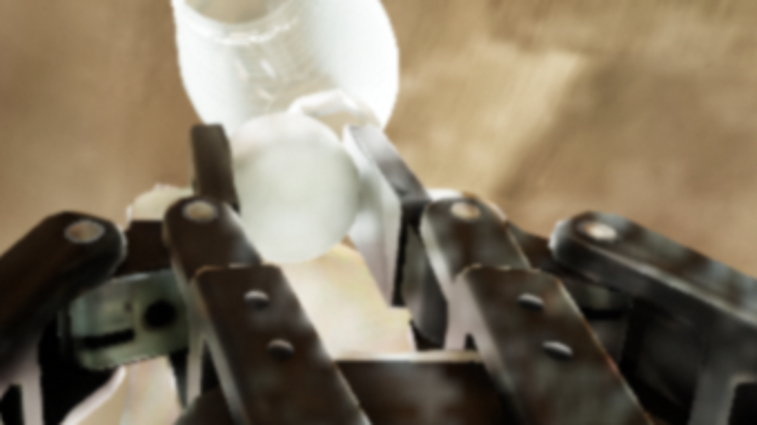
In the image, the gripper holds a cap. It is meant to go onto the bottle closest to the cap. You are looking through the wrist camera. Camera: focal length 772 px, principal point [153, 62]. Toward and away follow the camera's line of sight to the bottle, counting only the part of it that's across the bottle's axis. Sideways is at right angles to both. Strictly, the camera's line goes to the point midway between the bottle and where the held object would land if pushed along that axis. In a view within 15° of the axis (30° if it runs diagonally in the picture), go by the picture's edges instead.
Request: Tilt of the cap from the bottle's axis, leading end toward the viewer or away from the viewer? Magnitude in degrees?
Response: Away, 6.0°

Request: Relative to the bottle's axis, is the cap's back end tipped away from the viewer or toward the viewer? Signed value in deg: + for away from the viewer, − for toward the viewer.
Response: -6.0

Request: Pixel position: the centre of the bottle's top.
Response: [333, 153]

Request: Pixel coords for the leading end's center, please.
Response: [280, 176]

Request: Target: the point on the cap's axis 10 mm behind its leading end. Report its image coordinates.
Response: [289, 196]

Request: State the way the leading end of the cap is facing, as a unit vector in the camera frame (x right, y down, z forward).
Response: [-0.02, -0.26, 0.97]

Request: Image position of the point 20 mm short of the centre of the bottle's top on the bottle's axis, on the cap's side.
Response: [356, 201]

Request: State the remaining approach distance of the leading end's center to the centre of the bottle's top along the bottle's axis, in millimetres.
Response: 7.7 mm

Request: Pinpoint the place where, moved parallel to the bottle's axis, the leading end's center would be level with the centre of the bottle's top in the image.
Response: [275, 159]

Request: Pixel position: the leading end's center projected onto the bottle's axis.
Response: [341, 170]

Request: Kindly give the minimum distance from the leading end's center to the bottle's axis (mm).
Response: 13.2 mm
